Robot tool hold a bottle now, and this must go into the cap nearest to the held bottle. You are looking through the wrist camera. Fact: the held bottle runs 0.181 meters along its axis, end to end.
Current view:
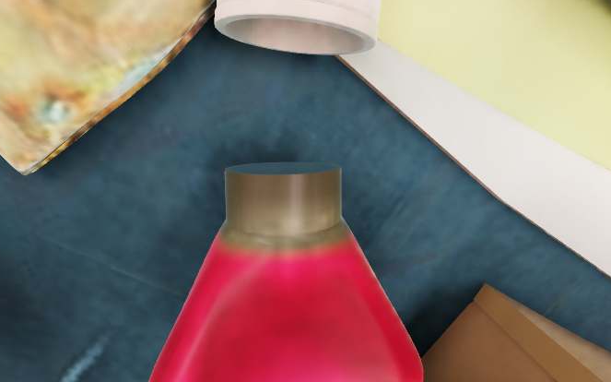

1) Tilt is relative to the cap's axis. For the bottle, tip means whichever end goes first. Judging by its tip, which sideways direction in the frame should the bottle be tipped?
Right
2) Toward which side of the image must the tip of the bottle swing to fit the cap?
Right
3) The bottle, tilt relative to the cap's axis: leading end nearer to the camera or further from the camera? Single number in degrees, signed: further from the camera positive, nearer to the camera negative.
10
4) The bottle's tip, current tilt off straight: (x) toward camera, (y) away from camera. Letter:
y
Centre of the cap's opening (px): x=295, y=40
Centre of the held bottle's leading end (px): x=283, y=167
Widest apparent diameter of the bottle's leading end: 117 px
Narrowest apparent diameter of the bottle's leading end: 13 px
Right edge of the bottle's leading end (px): x=340, y=165
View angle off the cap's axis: 79°
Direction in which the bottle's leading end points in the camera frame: [-0.01, -1.00, -0.08]
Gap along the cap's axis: 35.9 mm
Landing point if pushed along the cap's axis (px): x=295, y=40
